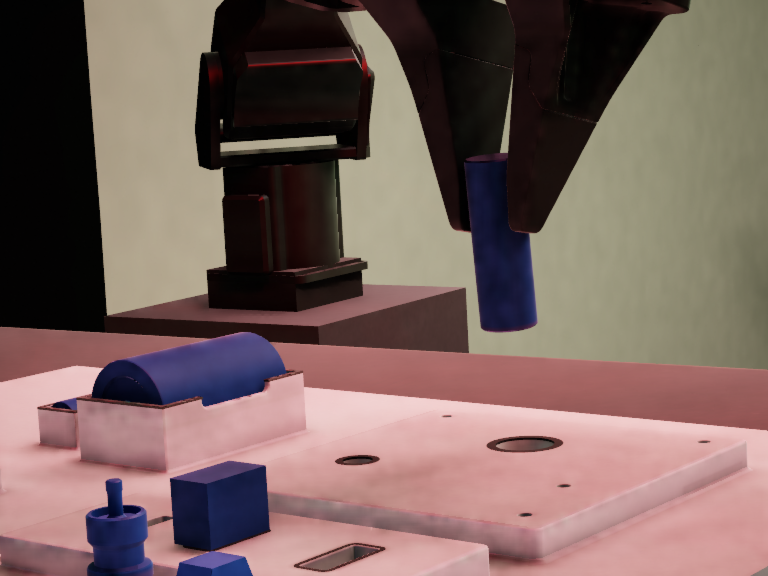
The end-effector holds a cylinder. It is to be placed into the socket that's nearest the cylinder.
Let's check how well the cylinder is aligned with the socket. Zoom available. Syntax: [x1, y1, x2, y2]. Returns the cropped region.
[270, 10, 730, 470]
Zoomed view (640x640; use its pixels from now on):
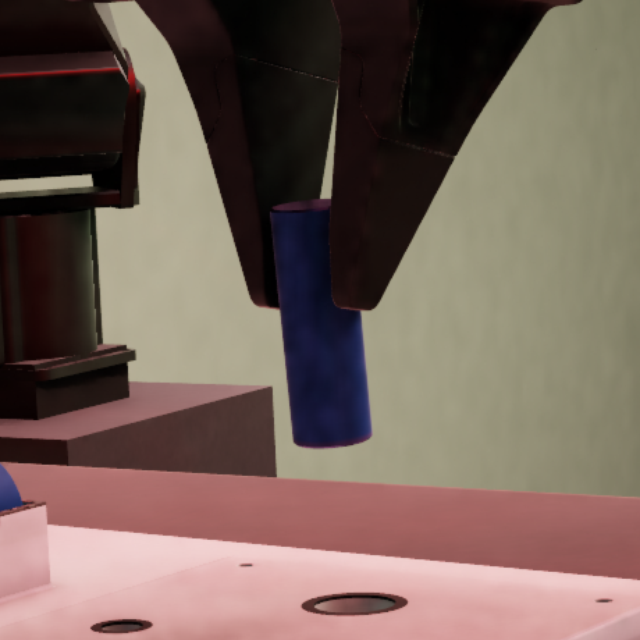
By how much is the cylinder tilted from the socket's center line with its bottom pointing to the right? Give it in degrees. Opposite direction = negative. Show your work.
Bottom at (333, 440)
30 mm back along its center line: (319, 296)
If it were straight, that would be at (326, 294)
The difference has a component of 7.6 px to the left
At about 4.92 px/mm, that's 7.6 / 4.92 = 1.5 mm
Its back end leans asin(1.5 / 30) = 3° that way, so its bottom points to the right
So: 3
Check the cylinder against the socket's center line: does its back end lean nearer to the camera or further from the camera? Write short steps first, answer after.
If it were straight, the cylinder would be seen about 81° from end-on
It's seen about 78° from end-on
Its back end leans 81 - 78 = 3° nearer to the camera, so its bottom points further from the camera
So: nearer
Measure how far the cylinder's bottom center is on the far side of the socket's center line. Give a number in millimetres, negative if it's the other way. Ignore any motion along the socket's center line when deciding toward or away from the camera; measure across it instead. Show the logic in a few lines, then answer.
Bottom at (333, 440), socket at (354, 603)
Gap along the axis ≈ 34.7 mm
Pushed straight in, it lands at (340, 605)
Its miss has a component of 1.4 px nearer to the camera
Scale that way ≈ 1.04 px/mm
Offset = 1.4 / 1.04 = 1.3 mm
So: -1.3
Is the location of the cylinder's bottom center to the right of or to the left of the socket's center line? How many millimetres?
2.9 mm left
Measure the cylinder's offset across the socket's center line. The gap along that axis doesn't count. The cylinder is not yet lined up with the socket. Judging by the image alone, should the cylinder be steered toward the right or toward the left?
Toward the right
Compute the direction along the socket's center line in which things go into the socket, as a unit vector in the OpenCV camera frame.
[0.05, 0.99, 0.13]
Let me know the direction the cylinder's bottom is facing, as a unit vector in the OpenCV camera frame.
[0.11, 0.98, 0.18]
